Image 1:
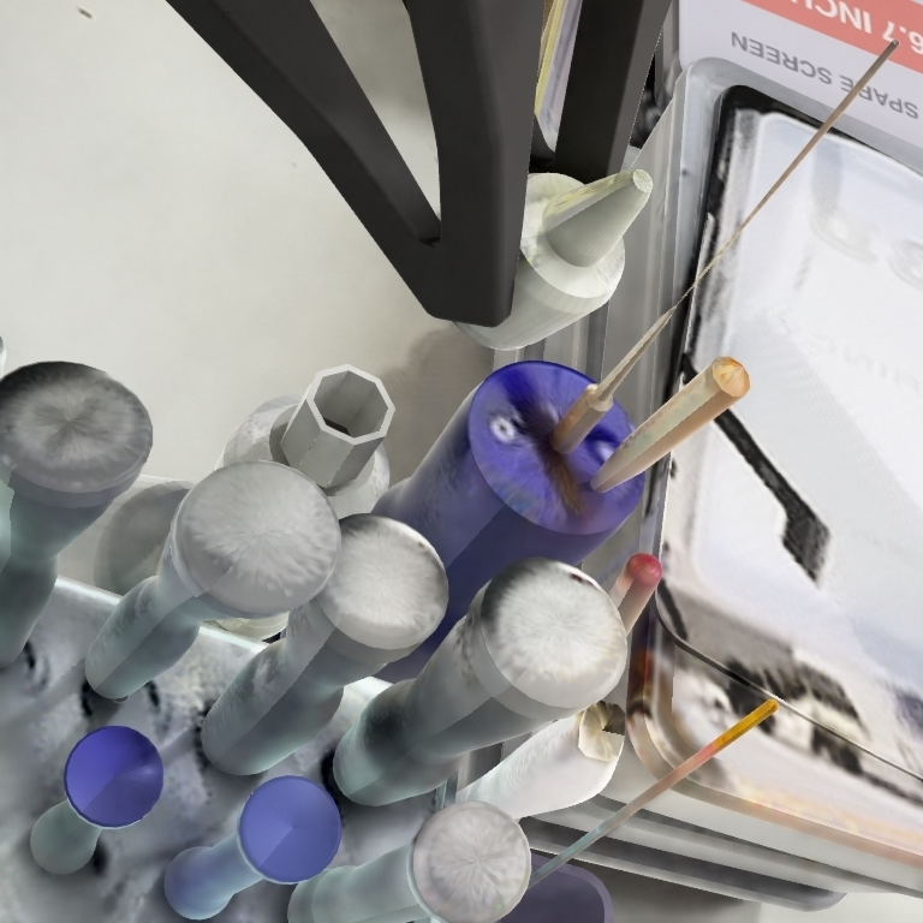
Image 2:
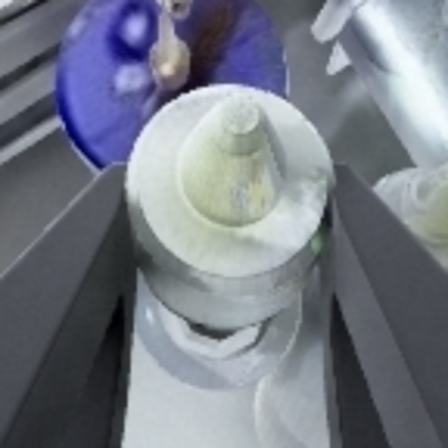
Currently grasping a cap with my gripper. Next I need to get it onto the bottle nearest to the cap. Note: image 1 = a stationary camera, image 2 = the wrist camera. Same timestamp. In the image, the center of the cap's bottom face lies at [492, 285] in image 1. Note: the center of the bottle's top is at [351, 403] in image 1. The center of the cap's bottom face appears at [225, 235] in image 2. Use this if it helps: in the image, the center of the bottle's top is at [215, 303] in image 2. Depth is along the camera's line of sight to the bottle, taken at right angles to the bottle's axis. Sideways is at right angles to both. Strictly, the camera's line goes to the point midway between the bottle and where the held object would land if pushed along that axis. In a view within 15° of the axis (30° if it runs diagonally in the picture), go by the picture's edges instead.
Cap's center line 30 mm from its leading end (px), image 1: [607, 209]
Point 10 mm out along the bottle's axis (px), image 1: [367, 376]
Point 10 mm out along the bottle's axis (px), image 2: [214, 306]
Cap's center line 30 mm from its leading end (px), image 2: [229, 146]
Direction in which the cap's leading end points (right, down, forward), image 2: [-0.06, 0.51, 0.86]
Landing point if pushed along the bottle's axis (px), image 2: [228, 242]
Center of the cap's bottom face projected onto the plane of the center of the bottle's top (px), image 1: [380, 446]

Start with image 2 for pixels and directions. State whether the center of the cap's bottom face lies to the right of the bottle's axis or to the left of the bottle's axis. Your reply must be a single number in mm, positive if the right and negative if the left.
2.1

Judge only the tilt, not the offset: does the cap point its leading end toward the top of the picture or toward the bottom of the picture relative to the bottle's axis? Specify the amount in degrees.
Down, 14.8°

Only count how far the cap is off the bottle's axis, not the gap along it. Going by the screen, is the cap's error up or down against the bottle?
The error is up on the screen.

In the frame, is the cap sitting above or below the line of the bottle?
Above

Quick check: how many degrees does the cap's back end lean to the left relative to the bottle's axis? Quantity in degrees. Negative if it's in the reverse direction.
-1.3

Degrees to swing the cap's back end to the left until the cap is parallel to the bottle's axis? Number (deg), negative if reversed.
1.3

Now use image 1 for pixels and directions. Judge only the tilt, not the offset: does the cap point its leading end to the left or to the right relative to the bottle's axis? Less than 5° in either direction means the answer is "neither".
Left

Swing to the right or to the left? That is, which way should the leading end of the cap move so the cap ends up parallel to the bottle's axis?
Right
